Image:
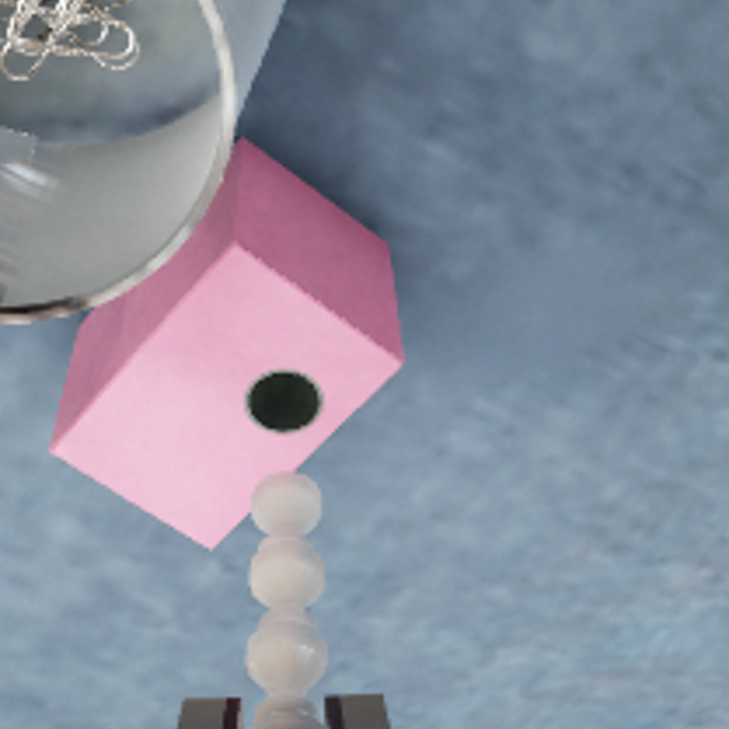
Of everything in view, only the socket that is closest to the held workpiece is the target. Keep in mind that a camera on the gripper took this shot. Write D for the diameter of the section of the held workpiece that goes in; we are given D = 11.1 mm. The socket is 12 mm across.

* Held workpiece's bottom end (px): (286, 495)
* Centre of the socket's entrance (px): (283, 402)
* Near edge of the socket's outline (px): (284, 372)
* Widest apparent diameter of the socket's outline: 71 px
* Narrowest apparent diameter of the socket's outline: 59 px
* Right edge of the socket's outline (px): (319, 402)
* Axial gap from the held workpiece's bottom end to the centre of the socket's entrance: 21.3 mm
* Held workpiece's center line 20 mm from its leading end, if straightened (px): (285, 583)
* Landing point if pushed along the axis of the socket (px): (287, 415)

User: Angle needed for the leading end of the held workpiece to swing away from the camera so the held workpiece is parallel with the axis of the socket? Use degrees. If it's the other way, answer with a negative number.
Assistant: +1

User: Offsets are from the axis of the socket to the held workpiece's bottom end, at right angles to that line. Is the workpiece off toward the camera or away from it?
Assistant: away

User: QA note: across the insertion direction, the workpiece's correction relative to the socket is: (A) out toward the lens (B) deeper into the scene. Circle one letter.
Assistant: A
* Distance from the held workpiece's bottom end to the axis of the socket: 2.8 mm
